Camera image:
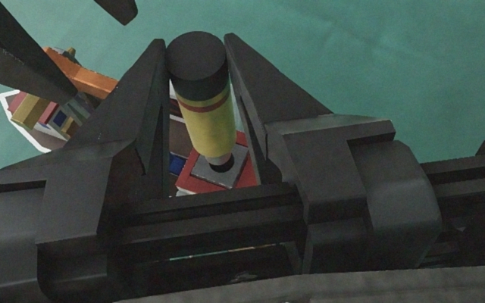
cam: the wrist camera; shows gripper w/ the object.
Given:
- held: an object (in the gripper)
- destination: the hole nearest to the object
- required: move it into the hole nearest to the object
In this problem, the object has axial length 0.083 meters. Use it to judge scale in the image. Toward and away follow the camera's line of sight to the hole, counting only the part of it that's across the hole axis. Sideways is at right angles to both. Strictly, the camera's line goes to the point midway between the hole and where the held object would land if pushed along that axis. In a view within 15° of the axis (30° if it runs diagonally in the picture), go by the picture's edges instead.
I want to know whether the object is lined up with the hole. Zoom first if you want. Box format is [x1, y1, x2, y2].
[160, 100, 280, 220]
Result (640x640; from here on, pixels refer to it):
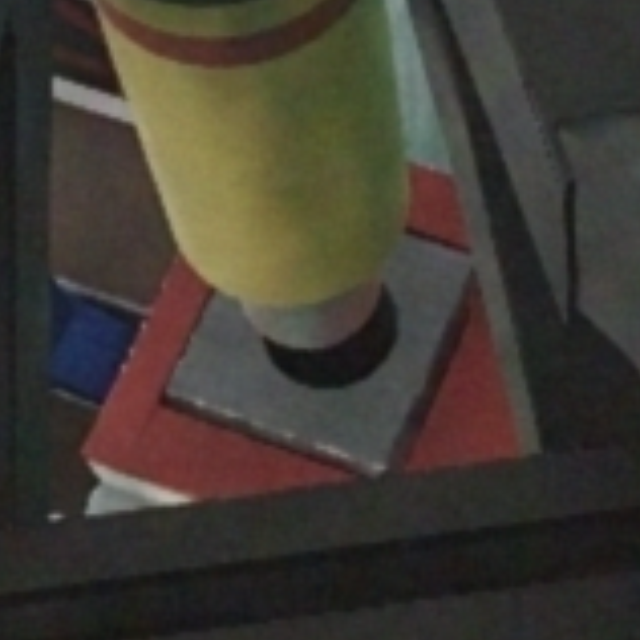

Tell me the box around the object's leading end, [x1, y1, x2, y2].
[249, 240, 376, 354]

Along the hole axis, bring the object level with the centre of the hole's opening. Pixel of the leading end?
(335, 348)

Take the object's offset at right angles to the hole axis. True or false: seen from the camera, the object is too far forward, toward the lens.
True

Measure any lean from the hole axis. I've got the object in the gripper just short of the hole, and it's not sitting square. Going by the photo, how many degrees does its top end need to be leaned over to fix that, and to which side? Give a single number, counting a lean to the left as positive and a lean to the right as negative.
5°

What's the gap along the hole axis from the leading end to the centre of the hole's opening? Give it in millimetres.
14 mm

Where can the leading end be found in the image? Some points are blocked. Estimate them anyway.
(313, 296)

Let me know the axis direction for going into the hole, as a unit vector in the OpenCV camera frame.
[0.12, 0.42, 0.90]

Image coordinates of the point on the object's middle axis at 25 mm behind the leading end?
(285, 178)

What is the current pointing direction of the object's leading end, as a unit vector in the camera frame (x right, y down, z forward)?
[0.05, 0.44, 0.90]

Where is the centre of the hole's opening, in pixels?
(330, 326)
